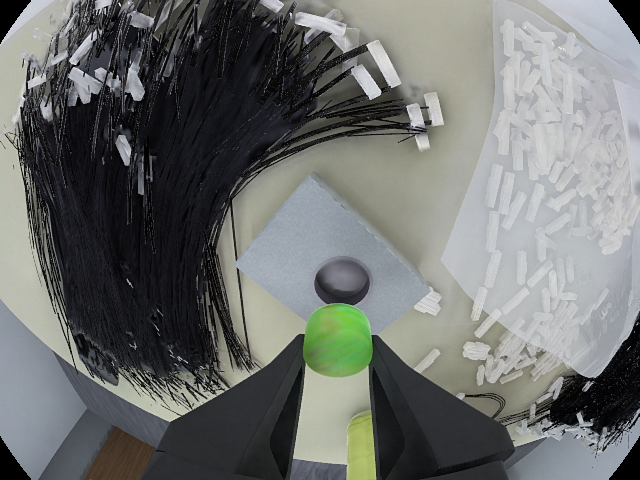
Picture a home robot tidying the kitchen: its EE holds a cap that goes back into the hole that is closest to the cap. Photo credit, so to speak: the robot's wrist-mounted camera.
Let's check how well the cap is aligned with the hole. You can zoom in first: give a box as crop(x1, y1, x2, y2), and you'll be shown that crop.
crop(260, 250, 400, 390)
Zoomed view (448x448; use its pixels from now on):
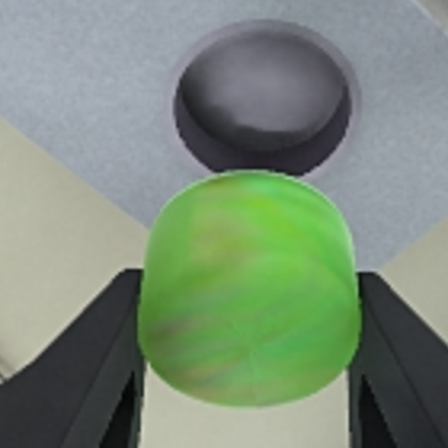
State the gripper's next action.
Shift the cap 2.3 mm right and 5.9 mm closer to the camera. Then slide it straight in.
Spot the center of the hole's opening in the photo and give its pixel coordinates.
(262, 111)
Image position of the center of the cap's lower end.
(249, 250)
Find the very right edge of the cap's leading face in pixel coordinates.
(351, 248)
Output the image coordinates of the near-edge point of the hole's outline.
(261, 29)
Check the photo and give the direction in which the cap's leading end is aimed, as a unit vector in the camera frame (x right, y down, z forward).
[0.06, -0.36, 0.93]
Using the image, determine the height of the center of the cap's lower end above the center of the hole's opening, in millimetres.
31.5
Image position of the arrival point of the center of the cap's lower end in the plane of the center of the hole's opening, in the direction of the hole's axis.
(249, 140)
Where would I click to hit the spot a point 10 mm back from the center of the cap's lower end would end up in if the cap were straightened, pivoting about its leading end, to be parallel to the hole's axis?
(248, 295)
